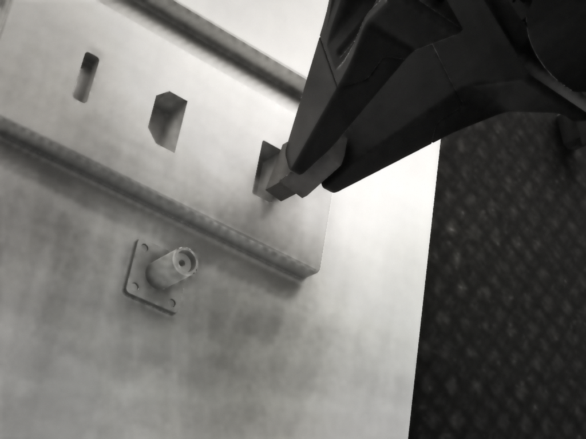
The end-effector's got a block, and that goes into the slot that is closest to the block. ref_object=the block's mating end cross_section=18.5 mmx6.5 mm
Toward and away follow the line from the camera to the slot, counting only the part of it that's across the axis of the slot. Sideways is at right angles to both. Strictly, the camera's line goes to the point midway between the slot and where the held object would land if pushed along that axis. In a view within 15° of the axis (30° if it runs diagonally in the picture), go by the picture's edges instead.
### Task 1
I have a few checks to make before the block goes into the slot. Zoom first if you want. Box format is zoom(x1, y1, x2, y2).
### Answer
zoom(230, 120, 360, 250)
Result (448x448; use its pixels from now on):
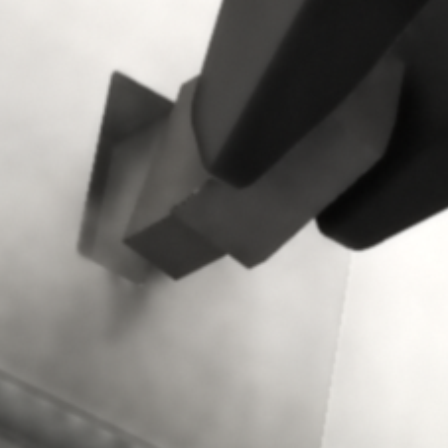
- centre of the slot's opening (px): (128, 177)
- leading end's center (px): (179, 181)
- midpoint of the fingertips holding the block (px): (276, 182)
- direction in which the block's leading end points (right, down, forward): [-0.60, 0.29, 0.74]
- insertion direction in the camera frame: [-0.60, 0.30, 0.74]
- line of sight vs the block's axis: 42 degrees
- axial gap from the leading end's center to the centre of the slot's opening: 3 mm
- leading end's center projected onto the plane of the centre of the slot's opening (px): (161, 191)
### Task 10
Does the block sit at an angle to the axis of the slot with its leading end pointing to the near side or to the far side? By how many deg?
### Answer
far side, 1 degree
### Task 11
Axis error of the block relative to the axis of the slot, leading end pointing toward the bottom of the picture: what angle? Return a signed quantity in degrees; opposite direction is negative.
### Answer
-1
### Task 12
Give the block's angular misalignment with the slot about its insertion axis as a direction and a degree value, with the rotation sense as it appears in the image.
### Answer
clockwise 9 deg
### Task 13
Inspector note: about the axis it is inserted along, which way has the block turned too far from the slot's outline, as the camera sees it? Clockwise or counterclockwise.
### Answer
clockwise
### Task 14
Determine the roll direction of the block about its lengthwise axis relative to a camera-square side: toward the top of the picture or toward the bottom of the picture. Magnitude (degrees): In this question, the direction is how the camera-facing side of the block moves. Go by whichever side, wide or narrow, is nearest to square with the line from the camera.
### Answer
down, 32 degrees
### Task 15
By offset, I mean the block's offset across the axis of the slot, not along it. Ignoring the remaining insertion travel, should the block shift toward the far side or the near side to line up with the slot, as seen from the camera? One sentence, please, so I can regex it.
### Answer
It should shift toward the near side.
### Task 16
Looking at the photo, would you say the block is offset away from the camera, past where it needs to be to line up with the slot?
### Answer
Yes
